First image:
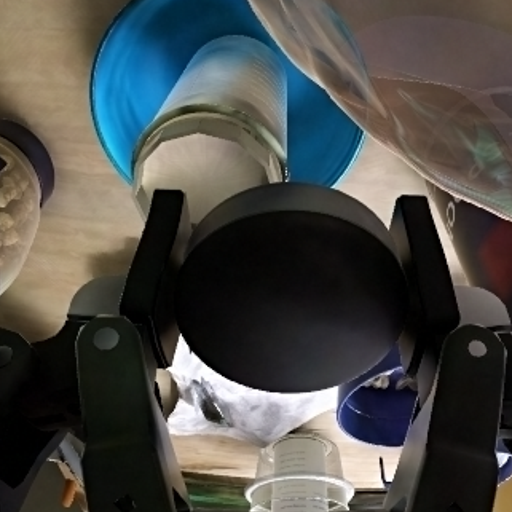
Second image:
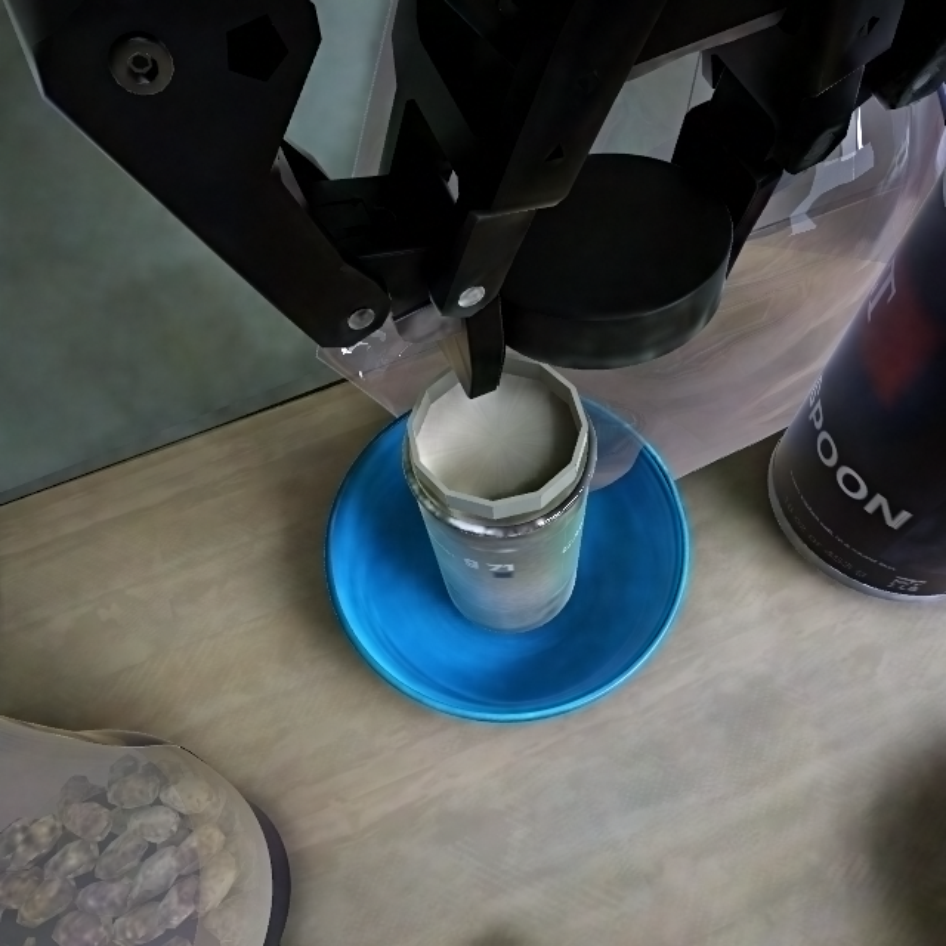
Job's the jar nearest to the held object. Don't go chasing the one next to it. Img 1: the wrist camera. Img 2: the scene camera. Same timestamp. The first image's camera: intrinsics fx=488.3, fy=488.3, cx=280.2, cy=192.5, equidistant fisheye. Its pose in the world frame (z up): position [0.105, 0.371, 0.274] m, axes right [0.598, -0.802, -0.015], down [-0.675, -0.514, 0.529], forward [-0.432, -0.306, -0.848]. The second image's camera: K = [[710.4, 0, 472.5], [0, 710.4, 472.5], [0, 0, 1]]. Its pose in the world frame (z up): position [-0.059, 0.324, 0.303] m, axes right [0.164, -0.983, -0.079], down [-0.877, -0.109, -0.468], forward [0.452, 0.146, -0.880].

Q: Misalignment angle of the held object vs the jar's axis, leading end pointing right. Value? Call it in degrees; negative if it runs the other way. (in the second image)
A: 3.4
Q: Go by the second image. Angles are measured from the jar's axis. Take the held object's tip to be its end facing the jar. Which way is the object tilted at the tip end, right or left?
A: Right
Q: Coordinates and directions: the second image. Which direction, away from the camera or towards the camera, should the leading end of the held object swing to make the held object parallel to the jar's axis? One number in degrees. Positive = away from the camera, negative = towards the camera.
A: 5.9
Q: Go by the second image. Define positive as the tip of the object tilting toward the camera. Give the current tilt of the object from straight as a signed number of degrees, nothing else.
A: 5.9
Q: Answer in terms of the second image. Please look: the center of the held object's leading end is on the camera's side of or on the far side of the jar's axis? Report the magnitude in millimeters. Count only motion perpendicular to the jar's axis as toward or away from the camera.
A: Far side, 12.9 mm
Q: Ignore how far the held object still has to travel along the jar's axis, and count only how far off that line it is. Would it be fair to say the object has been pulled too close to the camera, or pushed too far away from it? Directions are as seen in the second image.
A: pushed
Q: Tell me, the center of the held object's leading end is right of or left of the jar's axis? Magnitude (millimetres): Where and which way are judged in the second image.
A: Right, 21.7 mm
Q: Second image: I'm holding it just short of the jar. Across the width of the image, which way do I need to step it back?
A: To the left.
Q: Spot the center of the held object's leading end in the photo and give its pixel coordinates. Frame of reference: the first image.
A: [291, 281]
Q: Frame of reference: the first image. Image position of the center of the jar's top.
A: [203, 197]
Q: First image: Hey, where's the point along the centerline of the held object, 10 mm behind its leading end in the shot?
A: [291, 309]
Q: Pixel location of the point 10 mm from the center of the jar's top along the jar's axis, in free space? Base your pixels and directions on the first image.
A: [198, 217]
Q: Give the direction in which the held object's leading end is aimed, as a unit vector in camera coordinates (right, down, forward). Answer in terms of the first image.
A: [0.01, -0.43, 0.91]
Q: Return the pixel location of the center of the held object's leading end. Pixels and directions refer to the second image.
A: [595, 278]
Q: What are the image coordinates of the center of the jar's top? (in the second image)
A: [496, 424]
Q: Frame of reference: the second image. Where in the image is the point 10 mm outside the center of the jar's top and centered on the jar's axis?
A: [494, 401]
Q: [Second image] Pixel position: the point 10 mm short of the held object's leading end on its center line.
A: [596, 238]
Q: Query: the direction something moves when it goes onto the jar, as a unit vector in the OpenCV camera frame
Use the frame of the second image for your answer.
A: [0.08, 0.47, 0.88]
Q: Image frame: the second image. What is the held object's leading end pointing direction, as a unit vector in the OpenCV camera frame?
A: [0.13, 0.56, 0.82]
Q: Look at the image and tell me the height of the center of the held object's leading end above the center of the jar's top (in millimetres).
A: 35.5 mm
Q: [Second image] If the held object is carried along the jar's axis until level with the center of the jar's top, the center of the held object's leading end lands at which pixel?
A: [585, 380]
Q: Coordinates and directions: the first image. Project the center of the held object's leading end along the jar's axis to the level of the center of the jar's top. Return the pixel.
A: [290, 197]
